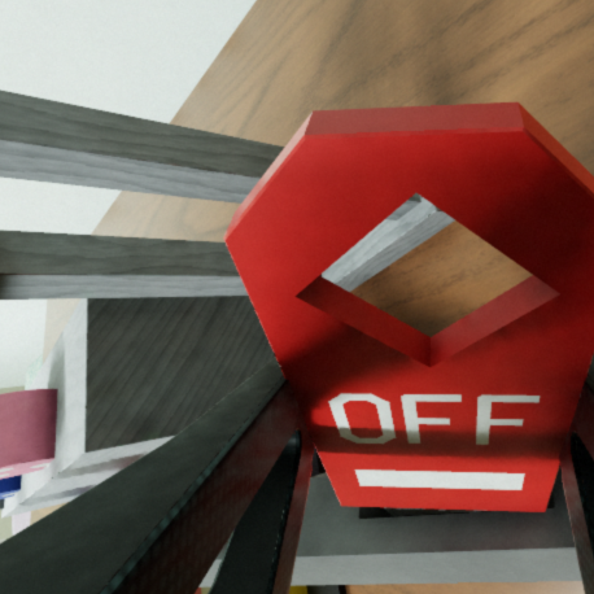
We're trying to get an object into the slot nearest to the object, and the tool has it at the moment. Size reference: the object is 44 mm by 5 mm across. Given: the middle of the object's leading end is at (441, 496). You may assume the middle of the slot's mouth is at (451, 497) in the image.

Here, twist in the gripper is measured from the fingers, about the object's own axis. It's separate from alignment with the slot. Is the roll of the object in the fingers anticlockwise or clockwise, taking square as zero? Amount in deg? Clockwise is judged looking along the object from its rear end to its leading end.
clockwise, 1 degree
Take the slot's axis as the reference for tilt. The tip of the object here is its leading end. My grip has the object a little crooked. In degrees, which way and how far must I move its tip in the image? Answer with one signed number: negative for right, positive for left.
-16°
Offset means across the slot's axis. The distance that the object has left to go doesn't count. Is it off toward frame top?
No
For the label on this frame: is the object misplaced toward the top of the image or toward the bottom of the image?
Bottom
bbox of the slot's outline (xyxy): [358, 473, 555, 519]
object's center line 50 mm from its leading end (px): (432, 374)
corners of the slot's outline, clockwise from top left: (362, 487), (549, 473), (555, 508), (358, 519)
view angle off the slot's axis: 25 degrees
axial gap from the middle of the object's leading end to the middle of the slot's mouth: 6.8 mm
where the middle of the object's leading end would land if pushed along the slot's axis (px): (450, 508)
